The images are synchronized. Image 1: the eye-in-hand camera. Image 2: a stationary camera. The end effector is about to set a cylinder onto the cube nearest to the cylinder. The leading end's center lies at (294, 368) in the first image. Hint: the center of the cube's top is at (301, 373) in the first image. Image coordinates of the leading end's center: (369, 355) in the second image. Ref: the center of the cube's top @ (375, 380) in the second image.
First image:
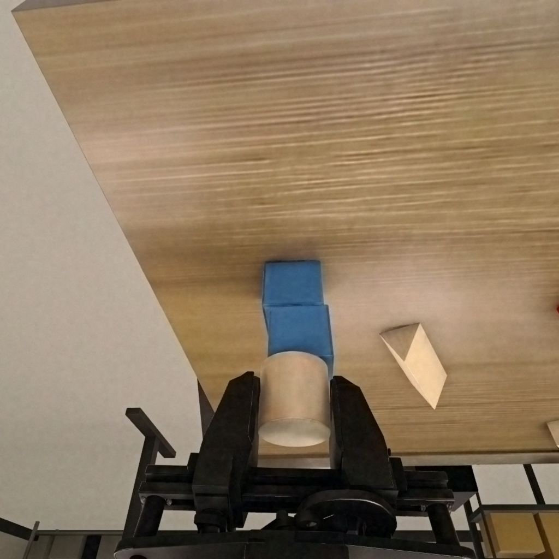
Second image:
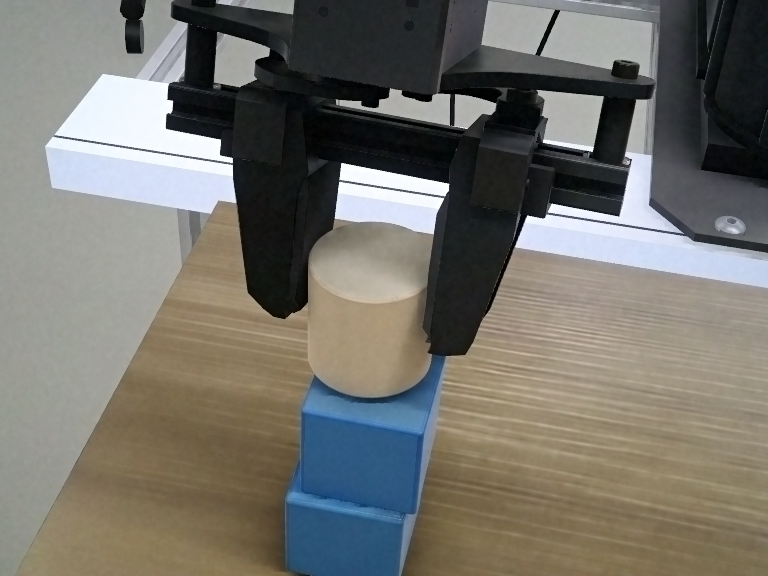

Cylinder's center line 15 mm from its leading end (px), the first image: (294, 400)
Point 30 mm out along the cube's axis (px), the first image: (302, 439)
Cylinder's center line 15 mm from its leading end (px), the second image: (371, 307)
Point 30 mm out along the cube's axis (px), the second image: (380, 281)
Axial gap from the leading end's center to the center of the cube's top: 0.0012 m
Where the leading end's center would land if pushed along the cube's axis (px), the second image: (369, 359)
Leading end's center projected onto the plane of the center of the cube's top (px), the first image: (294, 365)
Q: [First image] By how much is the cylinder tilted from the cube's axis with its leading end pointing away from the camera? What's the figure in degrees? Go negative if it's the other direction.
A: 0
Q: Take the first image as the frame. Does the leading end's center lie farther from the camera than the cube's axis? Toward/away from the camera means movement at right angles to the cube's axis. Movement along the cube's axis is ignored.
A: No
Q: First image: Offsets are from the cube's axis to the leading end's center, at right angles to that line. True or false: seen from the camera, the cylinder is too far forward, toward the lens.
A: True
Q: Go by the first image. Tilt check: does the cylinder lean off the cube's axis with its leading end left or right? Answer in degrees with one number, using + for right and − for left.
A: 1
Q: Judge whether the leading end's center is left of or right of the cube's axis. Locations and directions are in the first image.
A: Left
